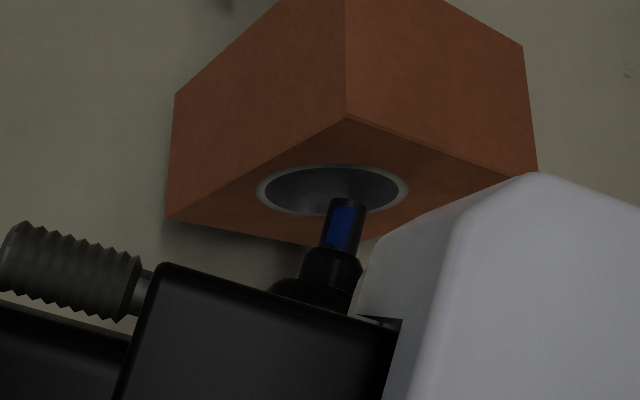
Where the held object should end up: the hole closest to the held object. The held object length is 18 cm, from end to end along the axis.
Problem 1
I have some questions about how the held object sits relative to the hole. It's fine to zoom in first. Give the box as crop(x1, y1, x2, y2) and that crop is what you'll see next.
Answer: crop(170, 60, 510, 400)
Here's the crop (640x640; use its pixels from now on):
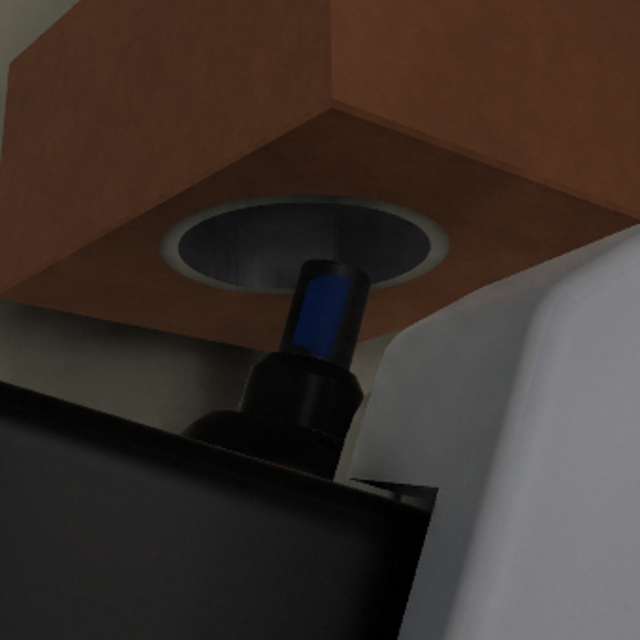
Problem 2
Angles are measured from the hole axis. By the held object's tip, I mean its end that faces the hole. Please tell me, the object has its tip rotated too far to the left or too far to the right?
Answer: Too far to the right.
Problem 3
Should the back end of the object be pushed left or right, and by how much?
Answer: Right, 15.2°
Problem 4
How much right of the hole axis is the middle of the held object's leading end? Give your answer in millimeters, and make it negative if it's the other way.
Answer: 4.8
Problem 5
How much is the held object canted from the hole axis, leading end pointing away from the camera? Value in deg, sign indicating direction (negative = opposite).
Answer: -1.6
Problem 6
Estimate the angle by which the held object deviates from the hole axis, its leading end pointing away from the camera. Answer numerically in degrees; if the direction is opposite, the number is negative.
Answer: -1.6
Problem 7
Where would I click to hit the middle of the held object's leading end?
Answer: (337, 271)
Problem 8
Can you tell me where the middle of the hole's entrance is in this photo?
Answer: (303, 251)
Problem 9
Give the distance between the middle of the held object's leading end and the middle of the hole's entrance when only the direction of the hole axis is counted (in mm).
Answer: 3.0 mm
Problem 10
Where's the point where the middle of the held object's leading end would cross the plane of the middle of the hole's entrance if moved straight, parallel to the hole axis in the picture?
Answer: (337, 252)
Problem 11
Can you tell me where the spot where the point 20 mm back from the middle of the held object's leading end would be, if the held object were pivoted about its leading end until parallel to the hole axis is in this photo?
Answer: (339, 409)
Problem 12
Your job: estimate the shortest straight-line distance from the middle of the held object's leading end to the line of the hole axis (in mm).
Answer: 4.8 mm
